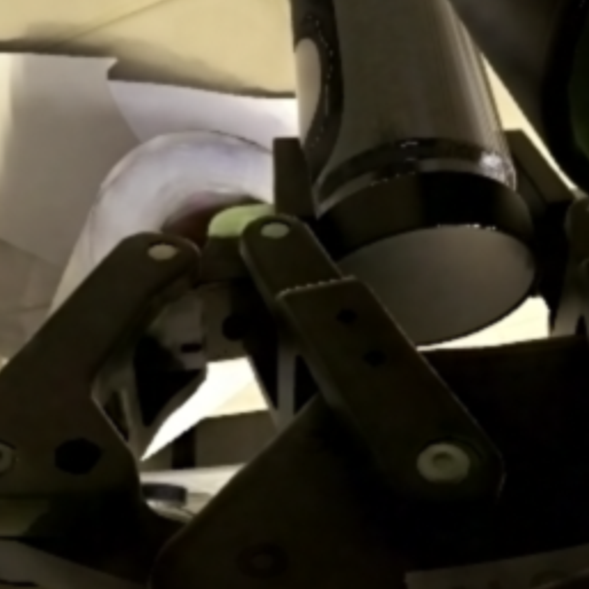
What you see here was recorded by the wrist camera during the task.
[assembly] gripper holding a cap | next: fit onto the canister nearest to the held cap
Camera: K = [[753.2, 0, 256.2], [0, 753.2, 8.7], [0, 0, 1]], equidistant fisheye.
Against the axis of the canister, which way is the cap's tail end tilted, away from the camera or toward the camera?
toward
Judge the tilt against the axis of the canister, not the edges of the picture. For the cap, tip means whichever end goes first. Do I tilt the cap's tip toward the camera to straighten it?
Yes.
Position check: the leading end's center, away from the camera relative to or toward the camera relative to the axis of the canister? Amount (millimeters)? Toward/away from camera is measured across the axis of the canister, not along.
0 mm
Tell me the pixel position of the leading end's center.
[417, 244]
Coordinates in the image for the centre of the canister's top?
[413, 214]
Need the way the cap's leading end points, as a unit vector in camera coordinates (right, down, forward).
[0.00, -0.60, 0.80]
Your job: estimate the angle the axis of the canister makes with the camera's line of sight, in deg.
60
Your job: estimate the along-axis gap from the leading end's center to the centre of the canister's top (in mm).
7
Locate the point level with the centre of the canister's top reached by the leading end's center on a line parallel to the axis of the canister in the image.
[413, 214]
